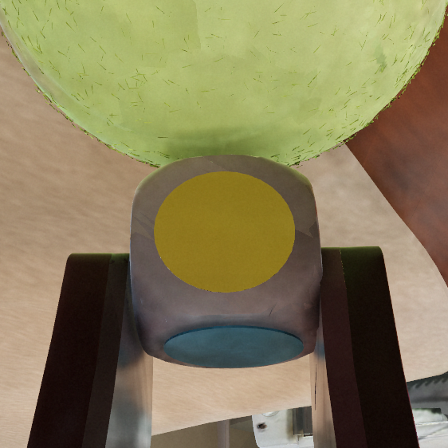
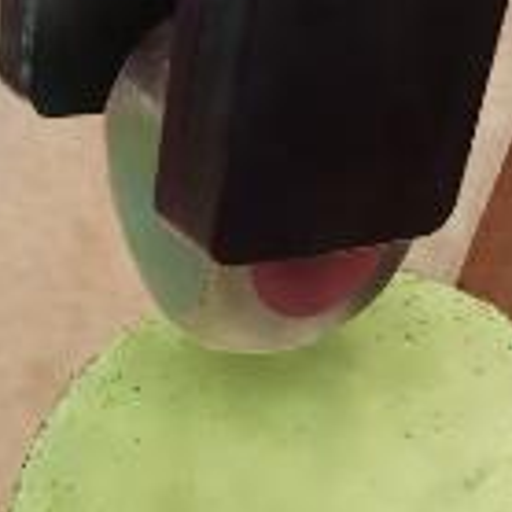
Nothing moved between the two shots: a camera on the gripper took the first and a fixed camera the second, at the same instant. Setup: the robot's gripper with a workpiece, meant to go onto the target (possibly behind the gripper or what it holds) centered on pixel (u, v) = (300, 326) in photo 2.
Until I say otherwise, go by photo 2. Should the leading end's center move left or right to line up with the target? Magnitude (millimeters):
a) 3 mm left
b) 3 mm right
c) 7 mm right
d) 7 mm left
b

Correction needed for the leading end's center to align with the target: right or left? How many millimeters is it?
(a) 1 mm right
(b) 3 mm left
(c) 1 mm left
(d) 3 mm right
d

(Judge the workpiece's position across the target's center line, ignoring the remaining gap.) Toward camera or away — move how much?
2 mm away from the camera.

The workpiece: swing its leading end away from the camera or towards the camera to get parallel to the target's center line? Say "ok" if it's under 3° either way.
ok
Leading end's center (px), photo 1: (225, 193)
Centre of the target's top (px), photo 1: (223, 136)
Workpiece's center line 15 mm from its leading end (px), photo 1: (227, 310)
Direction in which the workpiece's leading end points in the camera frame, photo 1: [-0.03, -0.89, 0.45]
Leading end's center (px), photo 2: (260, 282)
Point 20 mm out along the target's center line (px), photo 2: (292, 104)
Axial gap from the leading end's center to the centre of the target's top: 6 mm
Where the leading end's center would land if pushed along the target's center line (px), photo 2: (264, 342)
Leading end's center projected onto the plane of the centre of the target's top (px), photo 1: (225, 153)
